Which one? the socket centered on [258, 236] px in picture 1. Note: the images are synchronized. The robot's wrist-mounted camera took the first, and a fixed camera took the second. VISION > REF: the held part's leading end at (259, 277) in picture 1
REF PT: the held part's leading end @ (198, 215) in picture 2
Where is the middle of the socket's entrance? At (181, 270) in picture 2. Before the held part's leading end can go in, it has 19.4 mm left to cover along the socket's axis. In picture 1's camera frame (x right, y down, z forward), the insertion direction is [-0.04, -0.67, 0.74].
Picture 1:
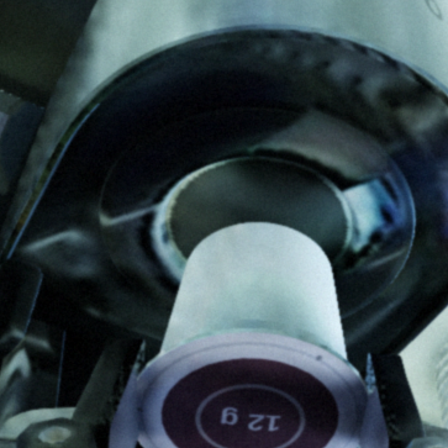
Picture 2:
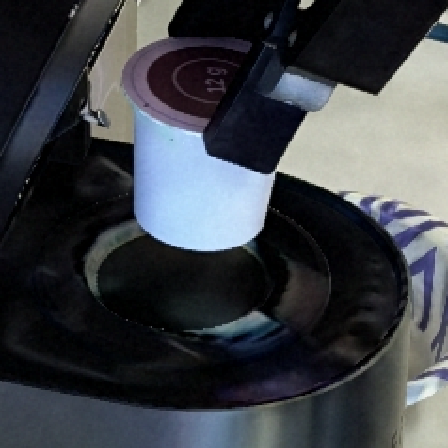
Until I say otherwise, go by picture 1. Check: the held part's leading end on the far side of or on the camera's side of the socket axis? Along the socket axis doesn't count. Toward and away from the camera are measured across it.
Camera's side
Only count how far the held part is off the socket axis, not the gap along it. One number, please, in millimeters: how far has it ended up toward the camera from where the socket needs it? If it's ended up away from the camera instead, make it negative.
+4 mm
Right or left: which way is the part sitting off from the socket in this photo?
right
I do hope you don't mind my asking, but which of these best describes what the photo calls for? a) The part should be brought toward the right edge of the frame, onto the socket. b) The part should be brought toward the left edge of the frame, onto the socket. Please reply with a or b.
b
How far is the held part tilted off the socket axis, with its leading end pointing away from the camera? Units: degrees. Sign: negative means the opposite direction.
+4
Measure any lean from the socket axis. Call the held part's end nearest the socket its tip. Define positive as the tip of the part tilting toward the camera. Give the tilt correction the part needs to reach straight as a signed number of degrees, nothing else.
4
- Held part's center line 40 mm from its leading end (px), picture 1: (252, 402)
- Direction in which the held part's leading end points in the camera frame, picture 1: [-0.04, -0.61, 0.79]
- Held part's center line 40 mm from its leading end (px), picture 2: (212, 96)
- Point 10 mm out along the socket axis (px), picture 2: (181, 242)
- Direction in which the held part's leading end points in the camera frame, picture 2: [-0.09, 0.81, 0.58]
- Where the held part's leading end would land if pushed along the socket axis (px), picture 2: (197, 270)
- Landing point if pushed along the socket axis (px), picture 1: (261, 224)
